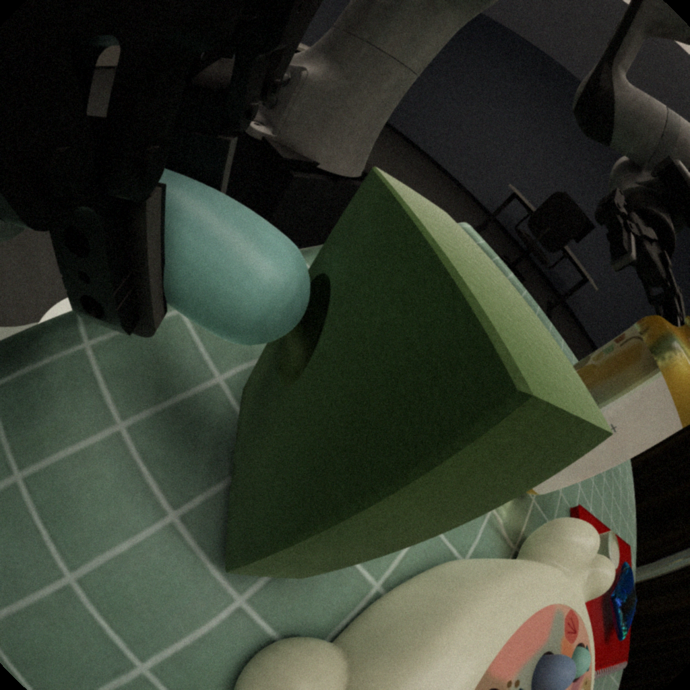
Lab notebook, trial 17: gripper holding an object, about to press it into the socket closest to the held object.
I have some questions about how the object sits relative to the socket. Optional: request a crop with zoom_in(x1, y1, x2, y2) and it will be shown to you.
zoom_in(100, 150, 390, 440)
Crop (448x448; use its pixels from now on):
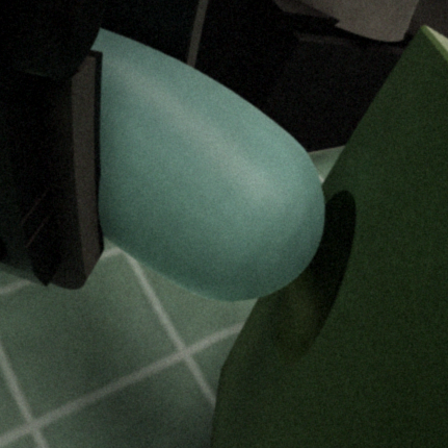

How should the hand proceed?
Swing the object's back end 13° down in the image and 3° away from the camera, pivoting on its leading end. Shift the object 2.5 mm down in the image and 3.3 mm towards the camera. Then slide it straight in.

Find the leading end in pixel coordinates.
(307, 259)

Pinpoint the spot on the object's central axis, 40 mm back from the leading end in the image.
(117, 128)

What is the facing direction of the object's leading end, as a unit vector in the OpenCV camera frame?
[0.74, 0.51, 0.45]

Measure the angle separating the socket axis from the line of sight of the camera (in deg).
74°

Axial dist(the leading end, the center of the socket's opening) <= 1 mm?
Yes

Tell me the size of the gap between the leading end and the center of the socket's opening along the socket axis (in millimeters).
0.9 mm

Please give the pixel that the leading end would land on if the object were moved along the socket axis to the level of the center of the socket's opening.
(311, 261)

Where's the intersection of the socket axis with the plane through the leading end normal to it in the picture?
(306, 274)
